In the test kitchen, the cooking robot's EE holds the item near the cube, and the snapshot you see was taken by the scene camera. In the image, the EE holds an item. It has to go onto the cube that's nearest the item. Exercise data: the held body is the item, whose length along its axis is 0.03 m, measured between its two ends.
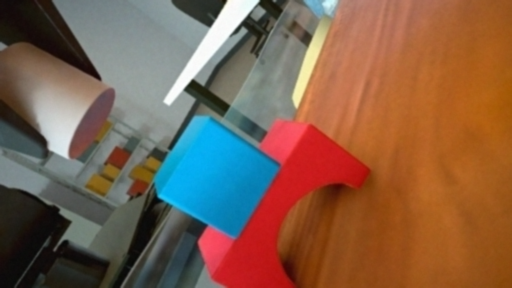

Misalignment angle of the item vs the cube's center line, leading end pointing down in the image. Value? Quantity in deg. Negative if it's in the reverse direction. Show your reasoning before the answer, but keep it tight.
Leading end at [93, 123]
20 mm back along its center line: [37, 95]
If it were straight, that would be at [36, 90]
The difference has a component of 4.2 px down in the image
At about 3.08 px/mm, that's 4.2 / 3.08 = 1.4 mm
Its rear end leans asin(1.4 / 20) = 4° that way, so its leading end points up in the image
Answer: -4

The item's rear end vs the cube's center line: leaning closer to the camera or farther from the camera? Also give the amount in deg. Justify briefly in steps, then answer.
Leading end at [93, 123]
20 mm back along its center line: [37, 95]
If it were straight, that would be at [36, 90]
The difference has a component of 2.7 px farther from the camera
At about 0.82 px/mm, that's 2.7 / 0.82 = 3.3 mm
Its rear end leans asin(3.3 / 20) = 9° that way, so its leading end points closer to the camera
Answer: 9 deg farther

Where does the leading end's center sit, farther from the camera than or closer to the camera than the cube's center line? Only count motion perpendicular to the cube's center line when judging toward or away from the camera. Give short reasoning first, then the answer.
Leading end at [93, 123], cube at [178, 150]
Gap along the axis ≈ 27.5 mm
Pushed straight on, it lands at [162, 164]
Its miss has a component of 6.1 px farther from the camera
Scale that way ≈ 0.42 px/mm
Offset = 6.1 / 0.42 = 14.5 mm
Answer: Farther

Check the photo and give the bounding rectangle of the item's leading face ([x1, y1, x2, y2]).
[68, 87, 115, 160]

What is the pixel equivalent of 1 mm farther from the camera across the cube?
0.5

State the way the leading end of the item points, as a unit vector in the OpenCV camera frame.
[0.86, 0.47, 0.19]

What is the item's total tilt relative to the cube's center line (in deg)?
10
